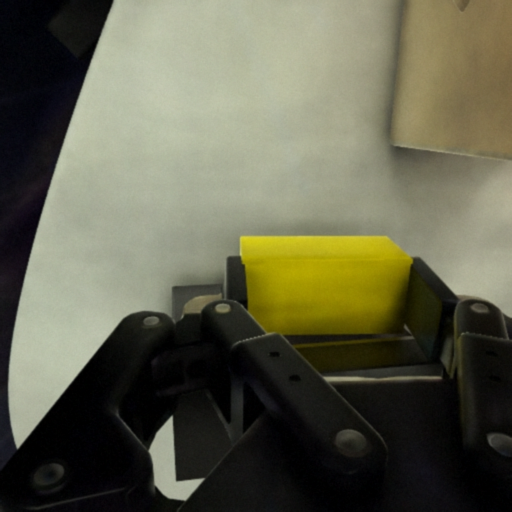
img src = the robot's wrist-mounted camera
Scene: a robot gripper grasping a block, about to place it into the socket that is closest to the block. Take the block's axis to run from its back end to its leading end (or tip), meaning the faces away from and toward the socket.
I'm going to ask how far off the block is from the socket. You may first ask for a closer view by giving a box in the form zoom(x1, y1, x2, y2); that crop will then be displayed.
zoom(180, 130, 470, 420)
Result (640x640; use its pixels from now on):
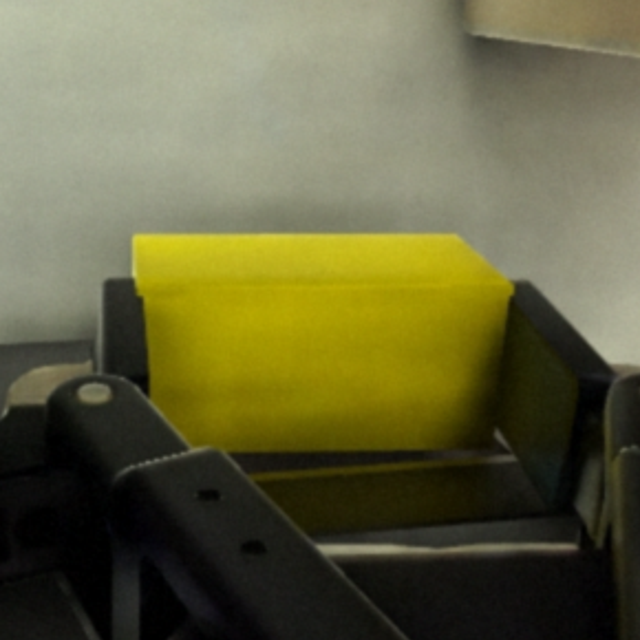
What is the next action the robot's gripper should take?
Turn the block 7 degrees counterclockwise, as seen from its back end. Then guide it straight in.
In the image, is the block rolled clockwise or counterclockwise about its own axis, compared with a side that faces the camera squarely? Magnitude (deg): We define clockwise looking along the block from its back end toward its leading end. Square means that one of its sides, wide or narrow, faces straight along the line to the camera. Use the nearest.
counterclockwise, 12 degrees
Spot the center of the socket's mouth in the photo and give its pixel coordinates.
[301, 424]
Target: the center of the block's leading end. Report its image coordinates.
[301, 413]
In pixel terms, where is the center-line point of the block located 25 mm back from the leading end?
[309, 280]
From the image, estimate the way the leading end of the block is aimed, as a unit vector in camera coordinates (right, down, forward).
[-0.01, 0.95, 0.32]
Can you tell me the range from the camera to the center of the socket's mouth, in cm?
18.4 cm
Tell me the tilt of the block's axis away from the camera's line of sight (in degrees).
64 degrees
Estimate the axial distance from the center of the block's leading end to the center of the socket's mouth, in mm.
2.0 mm
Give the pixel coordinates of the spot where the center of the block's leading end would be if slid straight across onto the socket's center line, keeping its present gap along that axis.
[302, 414]
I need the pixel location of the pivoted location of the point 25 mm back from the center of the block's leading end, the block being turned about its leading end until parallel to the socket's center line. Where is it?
[307, 278]
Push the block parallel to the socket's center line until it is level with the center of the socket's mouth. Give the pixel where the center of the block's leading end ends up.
[300, 424]
